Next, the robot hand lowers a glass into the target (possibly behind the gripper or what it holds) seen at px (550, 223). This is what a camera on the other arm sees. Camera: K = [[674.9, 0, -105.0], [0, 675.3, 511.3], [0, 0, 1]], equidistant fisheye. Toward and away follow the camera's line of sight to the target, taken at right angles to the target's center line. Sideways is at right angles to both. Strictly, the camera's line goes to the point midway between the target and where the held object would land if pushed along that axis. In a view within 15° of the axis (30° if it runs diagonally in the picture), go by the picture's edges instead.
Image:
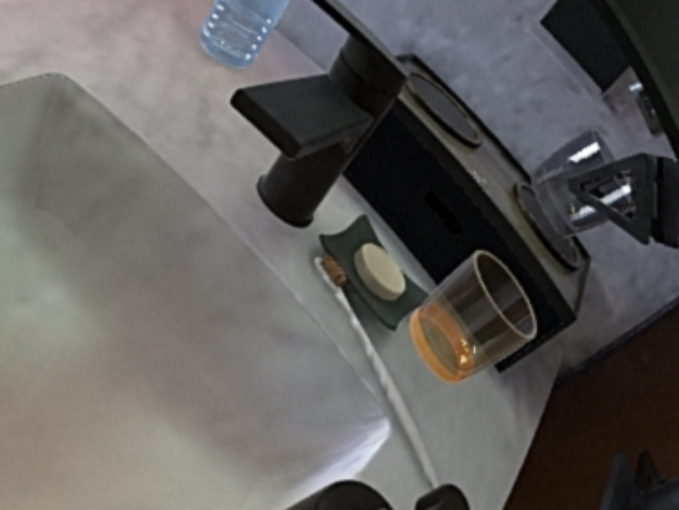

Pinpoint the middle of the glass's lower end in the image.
(548, 204)

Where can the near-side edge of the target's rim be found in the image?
(542, 230)

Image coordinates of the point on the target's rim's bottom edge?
(577, 262)

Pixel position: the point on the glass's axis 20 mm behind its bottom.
(565, 195)

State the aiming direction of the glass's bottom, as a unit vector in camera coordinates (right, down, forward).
[-0.19, 0.16, 0.97]

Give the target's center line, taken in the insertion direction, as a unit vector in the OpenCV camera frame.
[-0.12, 0.32, 0.94]

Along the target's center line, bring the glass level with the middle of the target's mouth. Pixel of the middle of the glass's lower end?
(538, 214)

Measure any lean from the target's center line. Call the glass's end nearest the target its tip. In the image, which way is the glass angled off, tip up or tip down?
Tip up

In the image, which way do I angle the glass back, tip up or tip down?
Tip down
